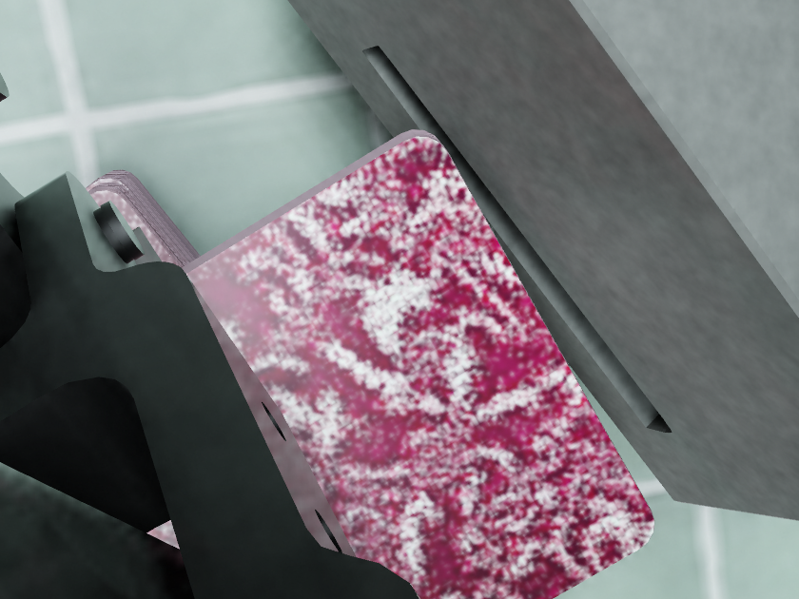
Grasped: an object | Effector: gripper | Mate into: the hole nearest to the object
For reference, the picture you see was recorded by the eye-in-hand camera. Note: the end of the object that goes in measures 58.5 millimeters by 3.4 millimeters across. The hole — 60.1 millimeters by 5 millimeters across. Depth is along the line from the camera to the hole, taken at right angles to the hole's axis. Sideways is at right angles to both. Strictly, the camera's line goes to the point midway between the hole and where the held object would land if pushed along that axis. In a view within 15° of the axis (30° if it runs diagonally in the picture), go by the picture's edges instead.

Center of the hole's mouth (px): (519, 246)
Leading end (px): (550, 330)
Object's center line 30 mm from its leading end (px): (336, 462)
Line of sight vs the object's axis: 78.6 degrees
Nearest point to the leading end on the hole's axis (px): (492, 271)
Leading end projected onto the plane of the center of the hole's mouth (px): (577, 304)
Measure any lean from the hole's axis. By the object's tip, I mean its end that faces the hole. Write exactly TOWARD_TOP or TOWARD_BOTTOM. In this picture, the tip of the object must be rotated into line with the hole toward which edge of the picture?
TOWARD_TOP
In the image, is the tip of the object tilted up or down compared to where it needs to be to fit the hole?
down
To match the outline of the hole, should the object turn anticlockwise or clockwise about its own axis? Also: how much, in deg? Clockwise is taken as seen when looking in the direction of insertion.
Anticlockwise, 2.2 degrees
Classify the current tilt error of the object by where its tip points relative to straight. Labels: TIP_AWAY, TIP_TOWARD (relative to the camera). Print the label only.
TIP_TOWARD
